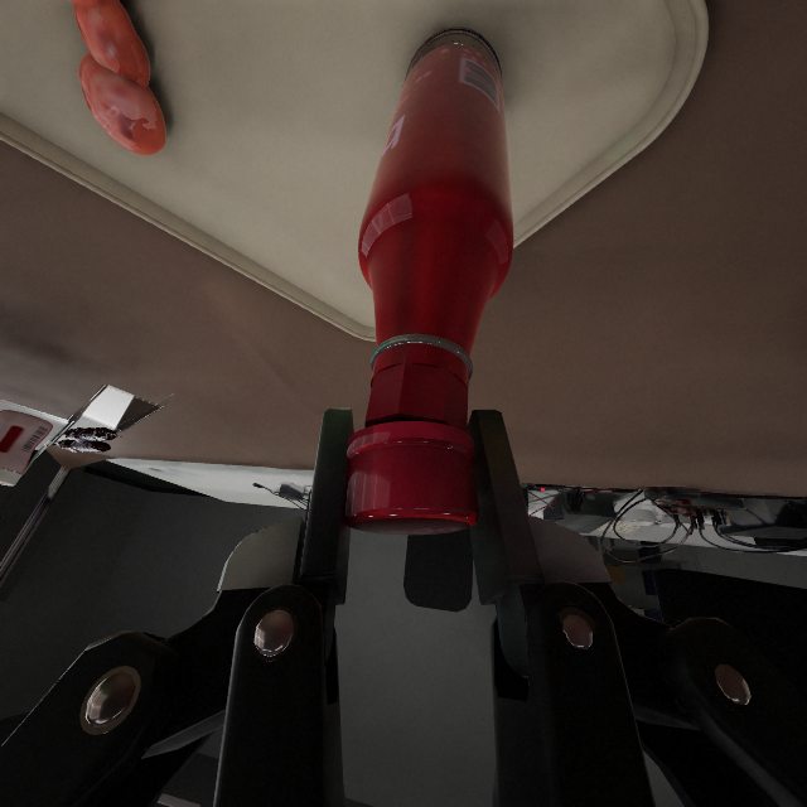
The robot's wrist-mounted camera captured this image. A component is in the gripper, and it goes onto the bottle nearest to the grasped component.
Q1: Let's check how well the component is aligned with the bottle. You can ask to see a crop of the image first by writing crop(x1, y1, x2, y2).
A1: crop(330, 380, 550, 600)
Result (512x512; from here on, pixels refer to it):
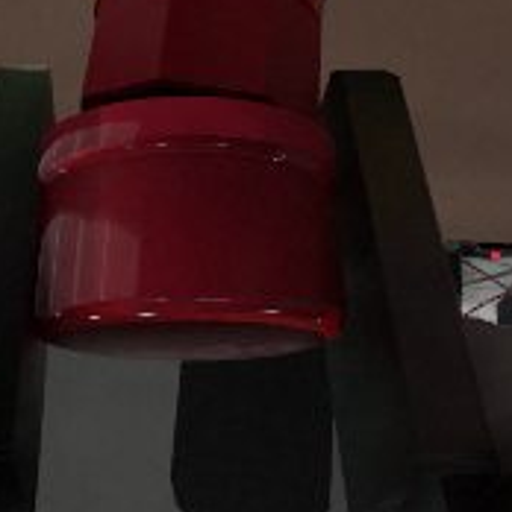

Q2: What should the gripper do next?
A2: Tilt the component's rear end 7 degrees to the left, pivoting on its leading end. Move the component 1.6 mm nearer to the camera. Then push it straight on.

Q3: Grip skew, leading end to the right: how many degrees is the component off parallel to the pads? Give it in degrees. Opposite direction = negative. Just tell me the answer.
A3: 0

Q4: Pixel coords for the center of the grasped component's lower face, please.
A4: x=184, y=158

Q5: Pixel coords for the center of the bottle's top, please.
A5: x=193, y=134

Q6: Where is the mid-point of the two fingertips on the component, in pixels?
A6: x=178, y=118

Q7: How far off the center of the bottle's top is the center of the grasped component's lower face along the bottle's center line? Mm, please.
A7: 2.0 mm

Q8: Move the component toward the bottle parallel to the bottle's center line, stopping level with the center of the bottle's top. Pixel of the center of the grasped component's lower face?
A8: x=187, y=139
